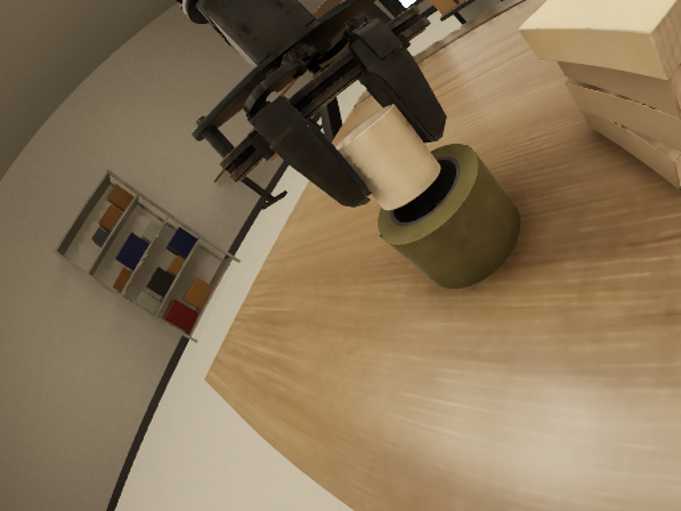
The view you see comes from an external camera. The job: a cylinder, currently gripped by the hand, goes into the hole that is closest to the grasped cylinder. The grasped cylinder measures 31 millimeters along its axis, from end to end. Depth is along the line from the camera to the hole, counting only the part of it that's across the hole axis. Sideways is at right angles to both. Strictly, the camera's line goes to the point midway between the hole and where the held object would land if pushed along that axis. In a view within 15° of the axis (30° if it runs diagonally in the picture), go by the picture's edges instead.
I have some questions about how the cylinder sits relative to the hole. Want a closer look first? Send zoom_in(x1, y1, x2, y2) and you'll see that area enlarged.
zoom_in(360, 100, 530, 270)
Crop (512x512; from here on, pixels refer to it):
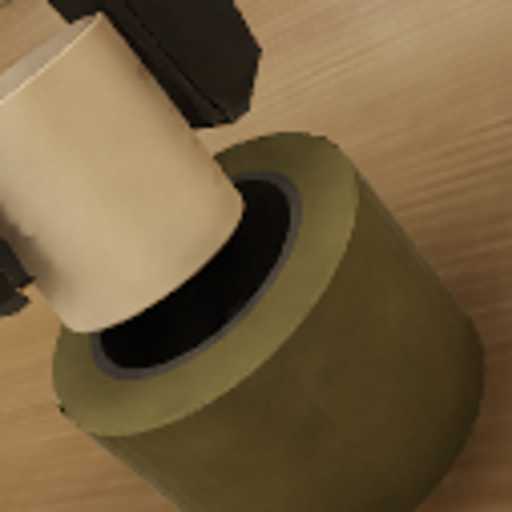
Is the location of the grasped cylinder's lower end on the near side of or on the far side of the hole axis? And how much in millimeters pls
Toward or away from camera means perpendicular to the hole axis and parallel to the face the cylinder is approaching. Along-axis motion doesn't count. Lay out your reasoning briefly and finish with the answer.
Bottom at (154, 261), hole at (191, 270)
Gap along the axis ≈ 4.2 mm
Pushed straight in, it lands at (174, 281)
Its miss has a component of 4.7 px to the far side
Scale that way ≈ 3.57 px/mm
Offset = 4.7 / 3.57 = 1.3 mm
Final answer: 1.3 mm to the far side
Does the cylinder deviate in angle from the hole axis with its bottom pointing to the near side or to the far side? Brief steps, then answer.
If it were straight, the cylinder would be seen about 63° from end-on
It's seen about 72° from end-on
Its rear end leans 72 - 63 = 9° to the far side, so its bottom points to the near side
Final answer: near side
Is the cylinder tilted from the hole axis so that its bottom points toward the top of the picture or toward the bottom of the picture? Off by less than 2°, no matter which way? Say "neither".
down
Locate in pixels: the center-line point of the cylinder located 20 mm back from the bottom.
(62, 145)
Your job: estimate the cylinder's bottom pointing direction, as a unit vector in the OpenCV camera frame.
[0.64, 0.69, 0.33]
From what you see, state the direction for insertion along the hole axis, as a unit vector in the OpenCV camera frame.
[0.73, 0.53, 0.43]
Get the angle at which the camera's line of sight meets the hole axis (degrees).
61
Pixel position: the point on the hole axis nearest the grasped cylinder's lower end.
(171, 251)
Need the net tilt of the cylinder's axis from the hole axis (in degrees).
12
